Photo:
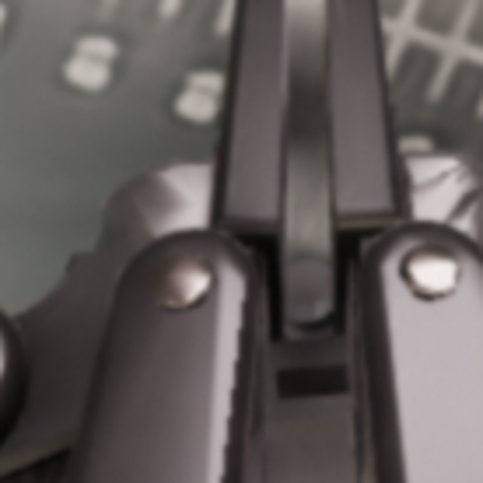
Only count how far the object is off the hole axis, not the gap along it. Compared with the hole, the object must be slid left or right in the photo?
Right
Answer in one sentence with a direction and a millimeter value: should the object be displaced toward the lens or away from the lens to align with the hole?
It should be displaced 8.5 mm toward the lens.
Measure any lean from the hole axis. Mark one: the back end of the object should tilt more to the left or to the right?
left
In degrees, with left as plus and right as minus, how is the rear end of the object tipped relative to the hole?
-4°
